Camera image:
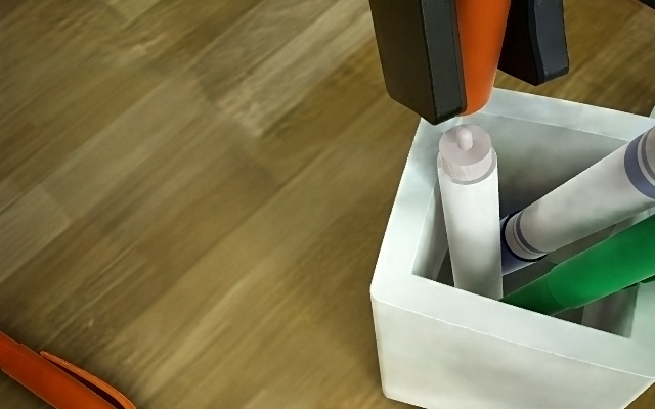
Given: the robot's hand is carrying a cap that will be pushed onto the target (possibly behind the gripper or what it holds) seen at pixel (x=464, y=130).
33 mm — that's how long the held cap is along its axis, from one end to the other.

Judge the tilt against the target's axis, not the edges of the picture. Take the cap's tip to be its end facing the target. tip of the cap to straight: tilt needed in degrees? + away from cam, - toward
+5°
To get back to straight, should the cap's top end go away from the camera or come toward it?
Toward
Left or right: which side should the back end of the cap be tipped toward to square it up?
Left
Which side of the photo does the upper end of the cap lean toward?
The right.
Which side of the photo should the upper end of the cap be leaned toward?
The left.
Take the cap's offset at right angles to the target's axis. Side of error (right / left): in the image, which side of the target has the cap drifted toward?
Left
